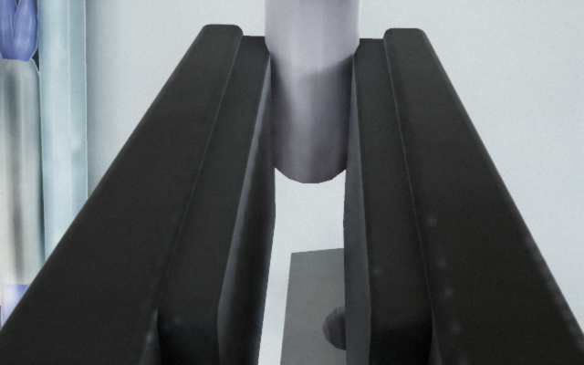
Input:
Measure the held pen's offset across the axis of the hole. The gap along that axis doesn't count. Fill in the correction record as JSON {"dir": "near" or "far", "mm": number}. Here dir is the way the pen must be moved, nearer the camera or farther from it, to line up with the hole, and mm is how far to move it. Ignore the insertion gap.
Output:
{"dir": "far", "mm": 6.4}
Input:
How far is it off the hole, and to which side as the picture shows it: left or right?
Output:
2.9 mm to the left
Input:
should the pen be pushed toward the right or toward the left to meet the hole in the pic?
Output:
toward the right
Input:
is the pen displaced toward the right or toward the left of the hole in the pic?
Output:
toward the left
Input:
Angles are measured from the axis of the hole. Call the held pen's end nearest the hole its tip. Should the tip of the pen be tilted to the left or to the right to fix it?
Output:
The tip should be tilted to the right.
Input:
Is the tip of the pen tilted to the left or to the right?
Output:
The tip is tilted to the left.
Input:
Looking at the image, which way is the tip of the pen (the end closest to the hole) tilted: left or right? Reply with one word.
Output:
left
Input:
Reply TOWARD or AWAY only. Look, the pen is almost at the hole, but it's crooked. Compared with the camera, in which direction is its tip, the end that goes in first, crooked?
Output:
AWAY
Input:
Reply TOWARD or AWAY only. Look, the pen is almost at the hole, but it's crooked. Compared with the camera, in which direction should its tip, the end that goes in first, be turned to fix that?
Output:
TOWARD
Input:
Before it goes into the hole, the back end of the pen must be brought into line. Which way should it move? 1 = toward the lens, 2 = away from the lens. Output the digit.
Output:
2
